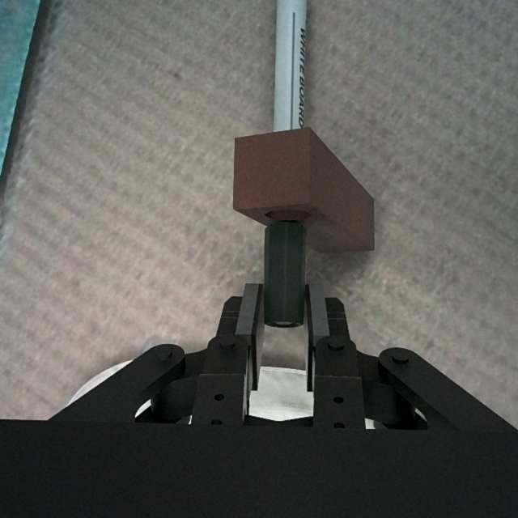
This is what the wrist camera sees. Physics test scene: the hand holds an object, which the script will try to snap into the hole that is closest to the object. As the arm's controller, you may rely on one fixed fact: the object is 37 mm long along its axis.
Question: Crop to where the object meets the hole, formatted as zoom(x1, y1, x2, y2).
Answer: zoom(190, 170, 400, 380)
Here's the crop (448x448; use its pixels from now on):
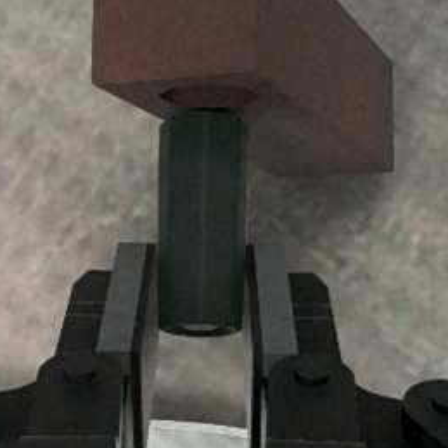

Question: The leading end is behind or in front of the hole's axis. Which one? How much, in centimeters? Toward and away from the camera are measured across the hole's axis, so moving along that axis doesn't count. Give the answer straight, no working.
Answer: behind, 1.27 cm

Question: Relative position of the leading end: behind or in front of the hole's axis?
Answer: behind

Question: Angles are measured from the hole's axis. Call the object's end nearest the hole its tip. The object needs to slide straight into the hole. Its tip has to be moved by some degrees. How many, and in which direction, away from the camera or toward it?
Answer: 9.2 degrees, toward the camera.

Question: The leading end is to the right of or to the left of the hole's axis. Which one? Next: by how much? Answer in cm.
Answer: left, 0.09 cm

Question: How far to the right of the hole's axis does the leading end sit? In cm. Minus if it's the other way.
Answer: -0.09
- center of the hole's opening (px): (209, 96)
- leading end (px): (204, 126)
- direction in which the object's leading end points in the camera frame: [0.03, -0.95, 0.30]
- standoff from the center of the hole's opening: 0.25 cm
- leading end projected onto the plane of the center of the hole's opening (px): (204, 112)
